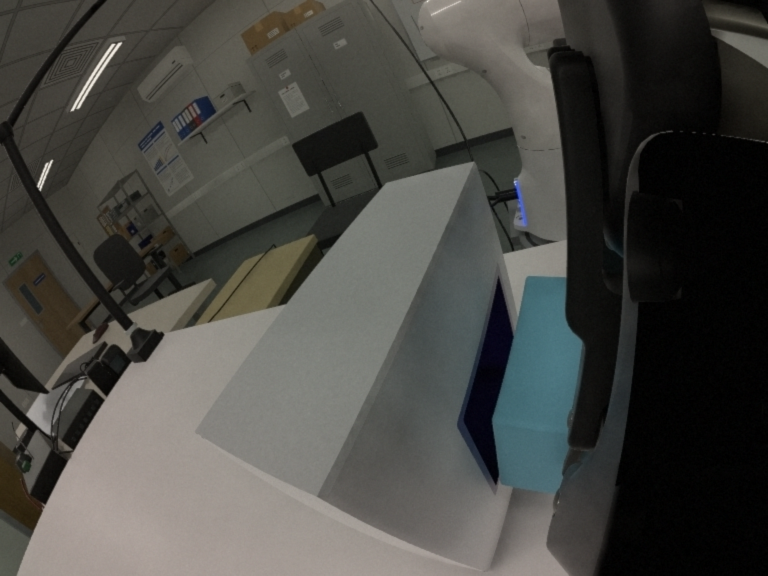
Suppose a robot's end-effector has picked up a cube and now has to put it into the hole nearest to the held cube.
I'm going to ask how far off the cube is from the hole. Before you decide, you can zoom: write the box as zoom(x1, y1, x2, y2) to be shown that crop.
zoom(270, 176, 670, 576)
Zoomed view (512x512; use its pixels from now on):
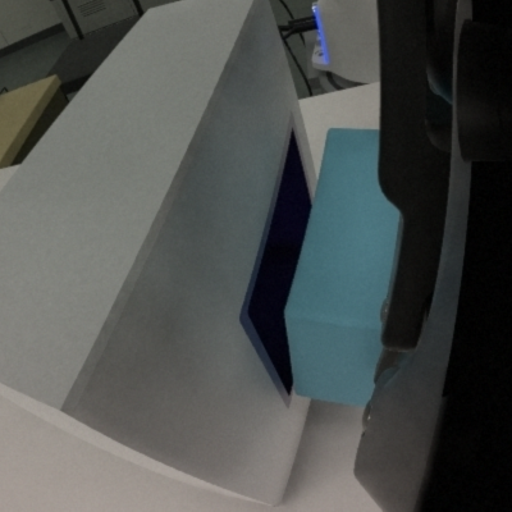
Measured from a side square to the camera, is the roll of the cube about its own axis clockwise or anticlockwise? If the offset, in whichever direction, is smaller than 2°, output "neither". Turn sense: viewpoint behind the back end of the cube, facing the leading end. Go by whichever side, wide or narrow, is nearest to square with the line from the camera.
Clockwise
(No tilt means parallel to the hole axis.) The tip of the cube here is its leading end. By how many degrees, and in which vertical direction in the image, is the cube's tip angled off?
6° up
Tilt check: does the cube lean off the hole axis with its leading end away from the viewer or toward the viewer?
Toward
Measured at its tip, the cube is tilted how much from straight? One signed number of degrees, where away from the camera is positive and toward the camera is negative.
-3°
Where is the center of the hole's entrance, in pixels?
(295, 270)
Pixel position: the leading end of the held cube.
(315, 271)
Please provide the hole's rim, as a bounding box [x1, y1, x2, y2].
[246, 125, 321, 398]
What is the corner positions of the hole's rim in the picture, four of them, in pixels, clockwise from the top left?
(292, 125), (321, 247), (289, 398), (246, 312)
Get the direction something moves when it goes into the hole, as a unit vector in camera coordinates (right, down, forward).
[-0.84, 0.07, 0.55]
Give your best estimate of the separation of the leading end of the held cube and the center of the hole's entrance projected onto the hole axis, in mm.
6.1
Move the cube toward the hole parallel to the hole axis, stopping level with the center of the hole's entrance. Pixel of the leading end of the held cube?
(295, 270)
